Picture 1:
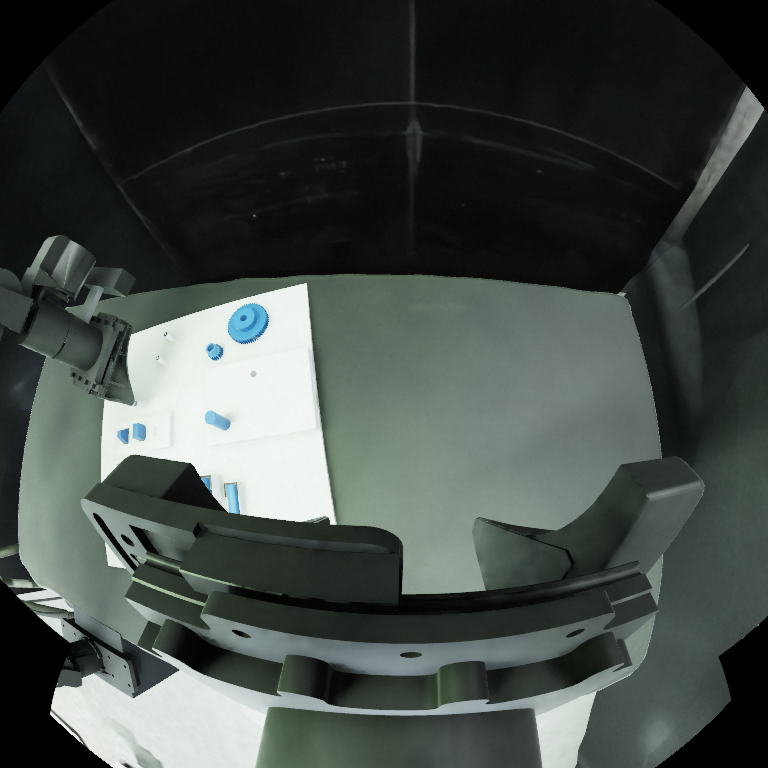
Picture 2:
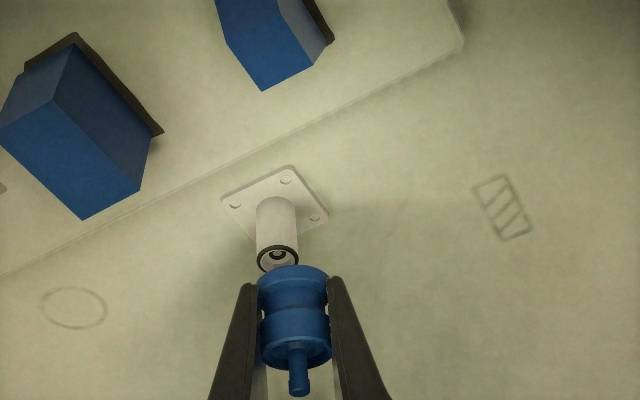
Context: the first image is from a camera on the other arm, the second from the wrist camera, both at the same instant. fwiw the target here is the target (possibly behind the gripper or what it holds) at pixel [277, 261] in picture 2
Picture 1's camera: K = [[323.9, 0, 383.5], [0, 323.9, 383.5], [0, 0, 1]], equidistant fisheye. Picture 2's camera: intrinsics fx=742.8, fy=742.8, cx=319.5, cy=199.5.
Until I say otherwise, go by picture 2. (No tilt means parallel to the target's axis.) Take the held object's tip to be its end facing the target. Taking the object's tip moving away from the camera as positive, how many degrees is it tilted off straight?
-10.8°

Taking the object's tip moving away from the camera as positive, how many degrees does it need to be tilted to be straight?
10.8°

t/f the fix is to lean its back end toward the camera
true

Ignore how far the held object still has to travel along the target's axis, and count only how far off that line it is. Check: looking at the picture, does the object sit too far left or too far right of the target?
Too far right

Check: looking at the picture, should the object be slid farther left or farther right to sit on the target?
Farther left

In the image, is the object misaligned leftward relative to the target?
No
